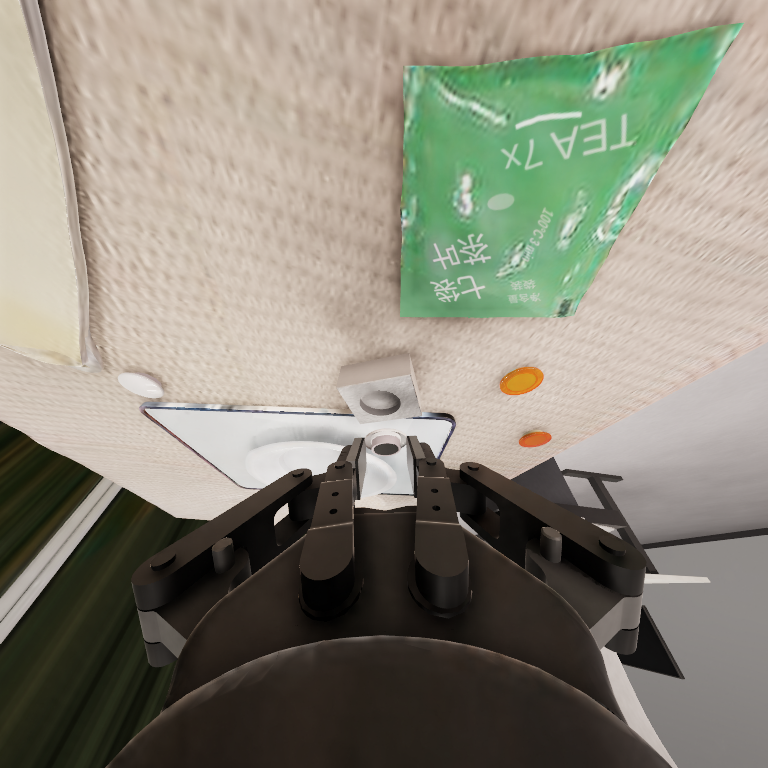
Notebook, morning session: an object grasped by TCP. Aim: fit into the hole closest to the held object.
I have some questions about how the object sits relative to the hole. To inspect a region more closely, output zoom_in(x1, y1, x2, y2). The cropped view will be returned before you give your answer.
zoom_in(330, 360, 430, 460)
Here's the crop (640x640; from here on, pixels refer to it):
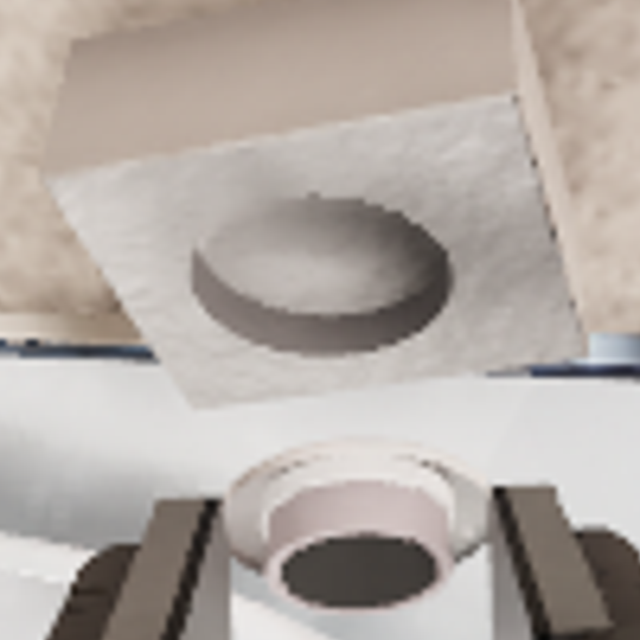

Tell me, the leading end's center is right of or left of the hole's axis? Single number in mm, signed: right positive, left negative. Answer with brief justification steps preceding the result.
Leading end at [355, 480], hole at [320, 281]
Gap along the axis ≈ 22.6 mm
Pushed straight in, it lands at [359, 310]
Its miss has a component of 39.6 px right
Scale that way ≈ 8.55 px/mm
Offset = 39.6 / 8.55 = 4.6 mm
=> 4.6

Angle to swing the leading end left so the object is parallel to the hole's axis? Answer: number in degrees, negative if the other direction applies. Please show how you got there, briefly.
Leading end at [355, 480]
10 mm back along its center line: [359, 566]
If it were straight, that would be at [352, 566]
The difference has a component of 6.3 px right
At about 9.73 px/mm, that's 6.3 / 9.73 = 0.6 mm
Its rear end leans asin(0.6 / 10) = 3° that way, so its leading end points left
=> -3

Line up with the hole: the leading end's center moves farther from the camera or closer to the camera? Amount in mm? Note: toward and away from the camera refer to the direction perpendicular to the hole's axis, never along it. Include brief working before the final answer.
Leading end at [355, 480], hole at [320, 281]
Gap along the axis ≈ 22.6 mm
Pushed straight in, it lands at [359, 310]
Its miss has a component of 27.5 px farther from the camera
Scale that way ≈ 5.18 px/mm
Offset = 27.5 / 5.18 = 5.3 mm
=> Closer, 5.3 mm

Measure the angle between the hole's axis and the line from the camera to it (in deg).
52 deg

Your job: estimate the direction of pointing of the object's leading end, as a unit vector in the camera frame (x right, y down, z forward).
[-0.04, -0.73, 0.68]
